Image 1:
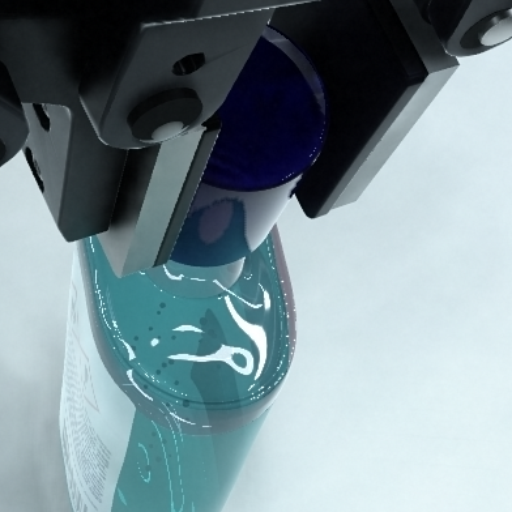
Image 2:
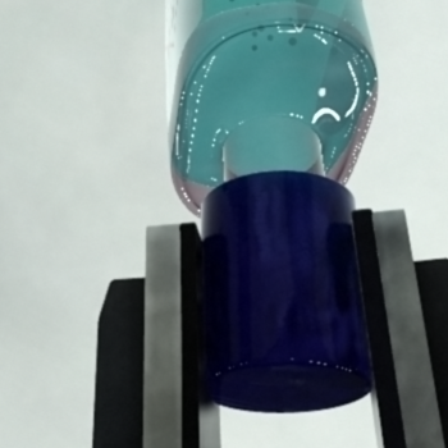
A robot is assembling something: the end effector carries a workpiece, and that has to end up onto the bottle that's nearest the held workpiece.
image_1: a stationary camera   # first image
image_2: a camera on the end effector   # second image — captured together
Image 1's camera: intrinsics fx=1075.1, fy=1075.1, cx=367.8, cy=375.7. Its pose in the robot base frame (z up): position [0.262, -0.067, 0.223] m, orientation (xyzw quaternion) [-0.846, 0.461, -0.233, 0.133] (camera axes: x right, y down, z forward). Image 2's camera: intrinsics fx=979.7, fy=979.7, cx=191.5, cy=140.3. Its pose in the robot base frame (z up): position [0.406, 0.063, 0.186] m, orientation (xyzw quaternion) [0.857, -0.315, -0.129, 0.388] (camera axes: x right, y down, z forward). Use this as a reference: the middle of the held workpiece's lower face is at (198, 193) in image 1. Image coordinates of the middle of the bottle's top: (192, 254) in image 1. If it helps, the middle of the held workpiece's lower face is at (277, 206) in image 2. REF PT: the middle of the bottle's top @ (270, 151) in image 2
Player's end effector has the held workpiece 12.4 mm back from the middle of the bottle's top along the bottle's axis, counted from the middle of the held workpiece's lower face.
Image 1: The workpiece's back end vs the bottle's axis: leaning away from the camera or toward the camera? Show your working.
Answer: If it were straight, the workpiece would be seen about 37° from end-on
It's seen about 26° from end-on
Its back end leans 37 - 26 = 11° toward the camera, so its leading end points away from the camera
=> Toward
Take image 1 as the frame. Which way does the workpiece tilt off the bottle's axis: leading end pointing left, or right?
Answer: Left
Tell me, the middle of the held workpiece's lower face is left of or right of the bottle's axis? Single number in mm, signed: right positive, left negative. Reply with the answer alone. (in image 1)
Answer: -1.2
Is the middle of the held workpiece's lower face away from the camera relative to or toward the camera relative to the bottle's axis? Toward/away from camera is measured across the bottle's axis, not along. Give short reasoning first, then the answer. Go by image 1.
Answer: Image 1: leading end at (198, 193), bottle at (192, 254)
Image 2: leading end at (277, 206), bottle at (270, 151)
Let g be the gap along the axis, d the offset away from image 1's camera, and s the offset to the right in image 1
s ≈ -1.2 mm
In image 1 it looks 8.5 mm out along the axis: 0.55 g + 0.83 d + 0.01 s = 8.5
In image 2 it looks 7.9 mm out along the axis: 0.76 g - 0.53 d + 0.38 s = 7.9
Solving: g = 12.4 mm, d = 2.0 mm
=> Away
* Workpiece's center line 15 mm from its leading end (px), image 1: (218, 144)
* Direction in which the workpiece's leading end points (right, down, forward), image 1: [-0.31, 0.26, 0.92]
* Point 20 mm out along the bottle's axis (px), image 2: (281, 258)
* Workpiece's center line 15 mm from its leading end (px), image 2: (282, 304)
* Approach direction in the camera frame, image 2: [-0.02, -0.75, 0.67]
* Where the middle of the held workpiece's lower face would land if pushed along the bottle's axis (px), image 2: (271, 141)
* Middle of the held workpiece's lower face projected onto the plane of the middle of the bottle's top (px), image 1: (187, 242)
